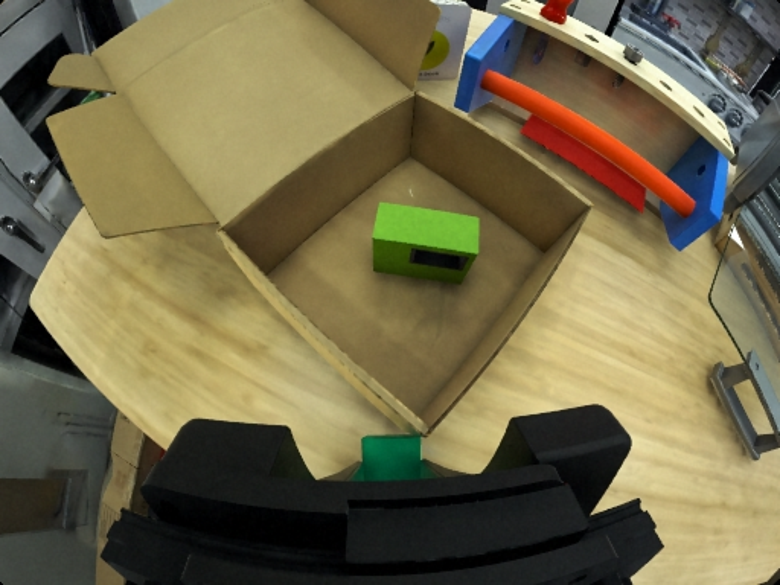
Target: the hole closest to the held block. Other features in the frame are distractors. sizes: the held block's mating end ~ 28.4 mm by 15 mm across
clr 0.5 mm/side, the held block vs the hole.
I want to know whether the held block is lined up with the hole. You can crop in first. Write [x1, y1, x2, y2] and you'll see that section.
[240, 160, 580, 500]
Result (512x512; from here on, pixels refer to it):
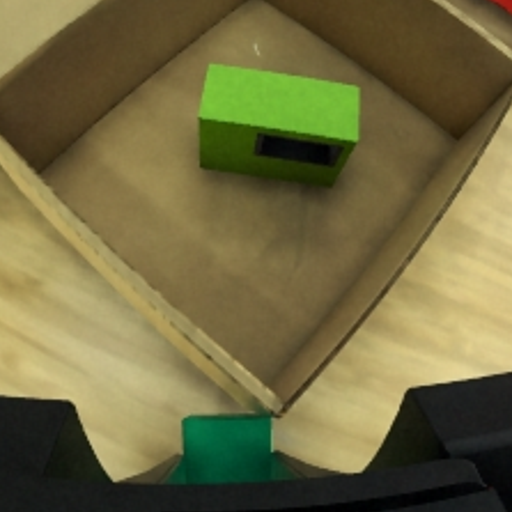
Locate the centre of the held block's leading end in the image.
(228, 416)
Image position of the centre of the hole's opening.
(297, 150)
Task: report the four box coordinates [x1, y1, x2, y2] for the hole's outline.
[259, 135, 337, 164]
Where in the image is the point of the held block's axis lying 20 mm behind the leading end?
(229, 473)
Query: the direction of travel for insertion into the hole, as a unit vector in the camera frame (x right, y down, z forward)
[0.14, -0.91, 0.38]
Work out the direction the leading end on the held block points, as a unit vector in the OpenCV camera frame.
[-0.03, -0.95, 0.32]
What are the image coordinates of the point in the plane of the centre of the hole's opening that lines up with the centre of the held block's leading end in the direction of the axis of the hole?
(265, 137)
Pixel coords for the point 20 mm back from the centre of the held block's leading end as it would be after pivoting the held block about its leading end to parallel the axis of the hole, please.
(219, 473)
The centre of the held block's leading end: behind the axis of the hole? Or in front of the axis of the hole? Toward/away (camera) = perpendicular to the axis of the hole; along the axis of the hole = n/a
In front
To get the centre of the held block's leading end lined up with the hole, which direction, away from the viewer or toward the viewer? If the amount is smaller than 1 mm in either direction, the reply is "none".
Away
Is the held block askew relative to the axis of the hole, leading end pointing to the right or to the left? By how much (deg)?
Left, 9°
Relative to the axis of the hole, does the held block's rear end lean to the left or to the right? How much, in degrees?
Right, 9°
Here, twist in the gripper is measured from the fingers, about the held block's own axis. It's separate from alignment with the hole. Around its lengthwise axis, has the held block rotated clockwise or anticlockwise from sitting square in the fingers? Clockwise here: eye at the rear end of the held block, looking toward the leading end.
Anticlockwise
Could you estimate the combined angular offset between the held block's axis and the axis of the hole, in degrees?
10°
